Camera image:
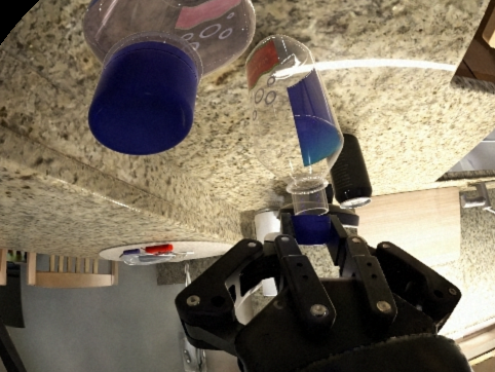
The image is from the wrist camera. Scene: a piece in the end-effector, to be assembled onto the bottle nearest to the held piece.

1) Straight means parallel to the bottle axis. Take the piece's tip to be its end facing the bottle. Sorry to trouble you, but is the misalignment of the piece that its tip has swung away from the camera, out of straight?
No
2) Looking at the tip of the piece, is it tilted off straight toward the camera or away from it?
Toward
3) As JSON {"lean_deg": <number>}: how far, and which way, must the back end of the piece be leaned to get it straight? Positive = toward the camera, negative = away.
{"lean_deg": 7}
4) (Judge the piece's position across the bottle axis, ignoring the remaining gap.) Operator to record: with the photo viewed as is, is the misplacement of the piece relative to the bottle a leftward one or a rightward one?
Leftward
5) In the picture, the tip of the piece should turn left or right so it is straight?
left
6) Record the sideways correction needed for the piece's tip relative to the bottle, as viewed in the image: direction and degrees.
Left, 10°
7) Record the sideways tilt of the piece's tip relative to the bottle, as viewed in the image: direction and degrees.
Right, 10°
